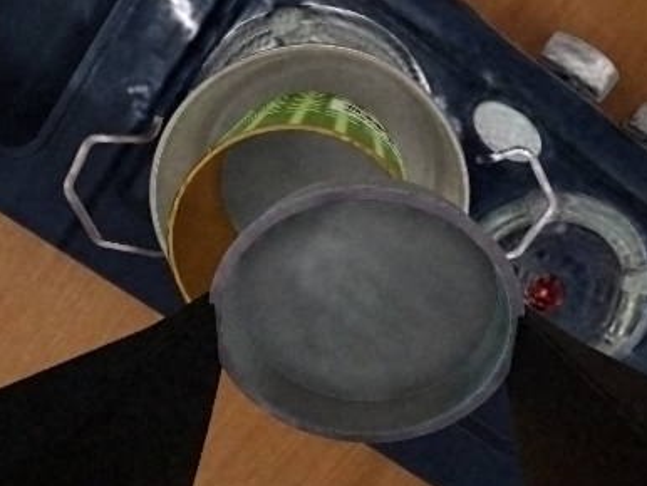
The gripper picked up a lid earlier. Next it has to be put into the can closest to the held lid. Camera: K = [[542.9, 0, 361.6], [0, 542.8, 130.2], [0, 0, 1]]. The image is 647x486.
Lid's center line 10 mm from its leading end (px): (364, 326)
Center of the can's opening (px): (295, 248)
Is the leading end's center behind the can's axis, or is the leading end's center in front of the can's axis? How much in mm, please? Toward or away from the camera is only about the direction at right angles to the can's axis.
Behind, 1.4 mm
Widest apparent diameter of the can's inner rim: 245 px
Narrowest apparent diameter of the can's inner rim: 225 px
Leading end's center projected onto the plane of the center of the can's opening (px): (365, 262)
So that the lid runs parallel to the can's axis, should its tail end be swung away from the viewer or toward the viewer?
Toward
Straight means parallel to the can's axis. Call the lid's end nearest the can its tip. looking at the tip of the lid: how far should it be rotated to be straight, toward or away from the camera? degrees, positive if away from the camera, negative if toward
+8°
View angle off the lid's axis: 38°
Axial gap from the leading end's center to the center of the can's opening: 15.2 mm
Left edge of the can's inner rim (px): (171, 232)
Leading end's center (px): (365, 294)
